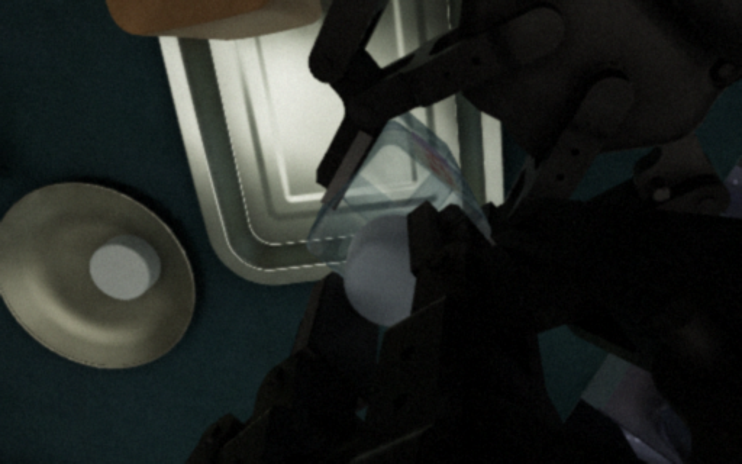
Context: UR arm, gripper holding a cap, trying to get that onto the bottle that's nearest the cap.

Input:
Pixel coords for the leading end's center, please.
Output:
(395, 259)
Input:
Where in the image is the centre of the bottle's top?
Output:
(396, 244)
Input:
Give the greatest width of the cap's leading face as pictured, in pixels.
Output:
98
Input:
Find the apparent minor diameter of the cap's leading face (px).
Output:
87
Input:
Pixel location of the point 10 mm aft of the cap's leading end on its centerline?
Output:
(395, 275)
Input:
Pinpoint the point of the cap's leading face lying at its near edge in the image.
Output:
(395, 213)
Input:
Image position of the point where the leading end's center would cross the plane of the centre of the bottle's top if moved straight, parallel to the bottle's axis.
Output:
(395, 244)
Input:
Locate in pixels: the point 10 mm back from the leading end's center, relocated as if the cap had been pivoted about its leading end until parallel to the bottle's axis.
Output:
(395, 273)
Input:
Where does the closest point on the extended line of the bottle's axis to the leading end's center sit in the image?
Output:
(396, 259)
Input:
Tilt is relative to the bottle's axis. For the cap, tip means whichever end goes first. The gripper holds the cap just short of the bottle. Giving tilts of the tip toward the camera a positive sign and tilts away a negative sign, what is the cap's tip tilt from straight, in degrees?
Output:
+3°
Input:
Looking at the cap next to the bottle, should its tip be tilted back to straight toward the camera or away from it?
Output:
Its tip should be tilted back away from the camera.
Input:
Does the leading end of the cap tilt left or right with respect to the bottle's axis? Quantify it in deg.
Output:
0°
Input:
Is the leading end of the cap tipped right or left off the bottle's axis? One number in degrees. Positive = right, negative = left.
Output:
0
